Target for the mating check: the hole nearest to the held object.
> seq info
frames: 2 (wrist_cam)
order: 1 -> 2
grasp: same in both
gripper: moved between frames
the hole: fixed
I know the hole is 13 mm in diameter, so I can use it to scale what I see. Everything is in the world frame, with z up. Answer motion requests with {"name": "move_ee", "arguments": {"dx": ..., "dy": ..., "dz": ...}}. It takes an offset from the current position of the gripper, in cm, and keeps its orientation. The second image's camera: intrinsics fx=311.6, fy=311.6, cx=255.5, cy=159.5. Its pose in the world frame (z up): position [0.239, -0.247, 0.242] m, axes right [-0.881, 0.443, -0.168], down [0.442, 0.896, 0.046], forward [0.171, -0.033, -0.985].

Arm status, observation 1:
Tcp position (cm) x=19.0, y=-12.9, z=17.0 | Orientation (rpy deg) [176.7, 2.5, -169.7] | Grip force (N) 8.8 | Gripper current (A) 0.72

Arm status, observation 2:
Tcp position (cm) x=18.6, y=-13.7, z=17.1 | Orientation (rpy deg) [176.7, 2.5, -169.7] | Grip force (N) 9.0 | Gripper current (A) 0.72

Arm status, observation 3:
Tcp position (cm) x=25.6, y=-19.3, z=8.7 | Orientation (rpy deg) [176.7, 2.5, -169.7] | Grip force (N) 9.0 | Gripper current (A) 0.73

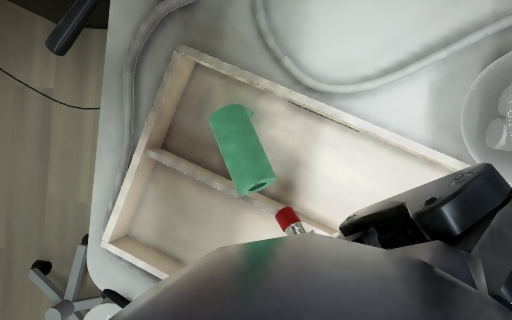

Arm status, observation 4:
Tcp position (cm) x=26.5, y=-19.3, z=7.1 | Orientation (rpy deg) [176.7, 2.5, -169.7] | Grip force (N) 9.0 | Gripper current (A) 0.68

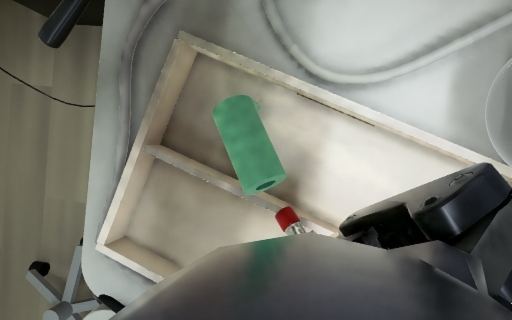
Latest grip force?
9.0 N
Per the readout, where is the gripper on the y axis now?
-19.3 cm
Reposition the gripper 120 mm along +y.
{"name": "move_ee", "arguments": {"dx": 0.0, "dy": 12.0, "dz": 0.0}}
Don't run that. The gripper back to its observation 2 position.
{"name": "move_ee", "arguments": {"dx": -7.9, "dy": 5.6, "dz": 10.0}}
